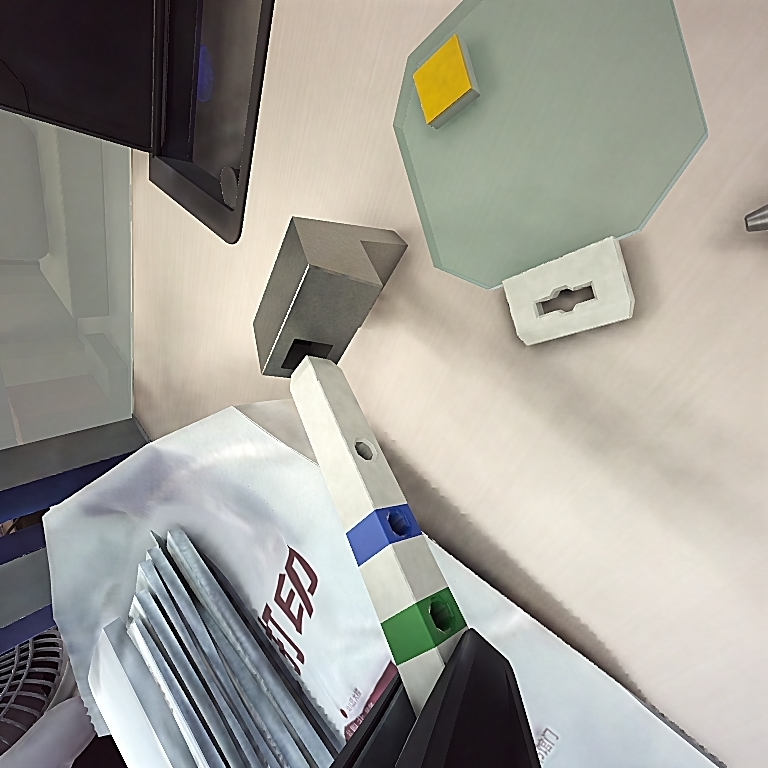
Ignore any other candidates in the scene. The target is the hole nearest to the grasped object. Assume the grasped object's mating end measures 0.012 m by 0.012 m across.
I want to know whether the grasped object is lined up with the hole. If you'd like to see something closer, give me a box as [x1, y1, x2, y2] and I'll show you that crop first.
[230, 320, 400, 490]
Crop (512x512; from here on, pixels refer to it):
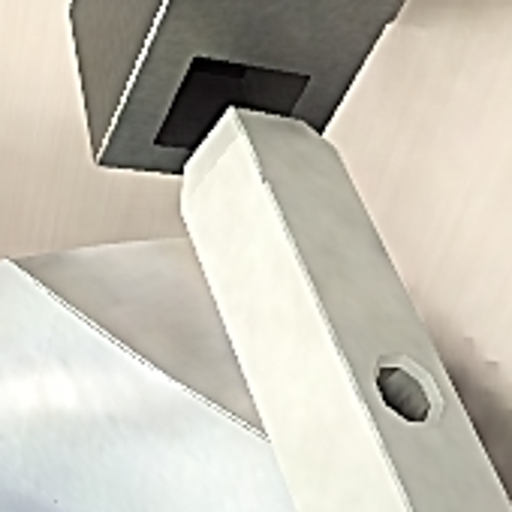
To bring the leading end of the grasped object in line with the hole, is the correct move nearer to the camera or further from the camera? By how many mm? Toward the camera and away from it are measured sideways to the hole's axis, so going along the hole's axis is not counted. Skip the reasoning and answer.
1.9 mm nearer
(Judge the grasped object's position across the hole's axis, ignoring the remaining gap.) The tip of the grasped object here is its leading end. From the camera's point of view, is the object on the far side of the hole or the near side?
The far side
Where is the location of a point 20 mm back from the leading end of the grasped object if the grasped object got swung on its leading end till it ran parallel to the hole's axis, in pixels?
(286, 299)
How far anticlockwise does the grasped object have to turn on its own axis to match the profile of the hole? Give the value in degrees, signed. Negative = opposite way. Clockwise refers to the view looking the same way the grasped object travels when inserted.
11
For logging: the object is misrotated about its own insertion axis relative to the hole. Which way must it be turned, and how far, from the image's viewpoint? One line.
counterclockwise 11 degrees
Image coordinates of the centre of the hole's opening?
(232, 110)
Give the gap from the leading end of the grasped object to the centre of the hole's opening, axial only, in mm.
3.0
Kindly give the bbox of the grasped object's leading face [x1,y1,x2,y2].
[177, 100, 308, 180]
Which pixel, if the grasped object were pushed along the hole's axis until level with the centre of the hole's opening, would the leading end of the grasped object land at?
(237, 121)
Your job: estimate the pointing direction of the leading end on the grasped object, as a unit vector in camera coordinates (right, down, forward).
[-0.42, -0.76, 0.50]
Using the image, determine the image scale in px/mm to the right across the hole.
9.9
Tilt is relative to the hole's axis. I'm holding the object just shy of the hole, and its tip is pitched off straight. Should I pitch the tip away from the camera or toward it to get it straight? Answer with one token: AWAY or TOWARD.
AWAY
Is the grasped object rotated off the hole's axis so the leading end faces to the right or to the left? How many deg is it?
7 degrees left
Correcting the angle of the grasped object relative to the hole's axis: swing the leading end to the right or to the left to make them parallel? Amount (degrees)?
7 degrees right
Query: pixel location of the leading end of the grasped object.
(243, 142)
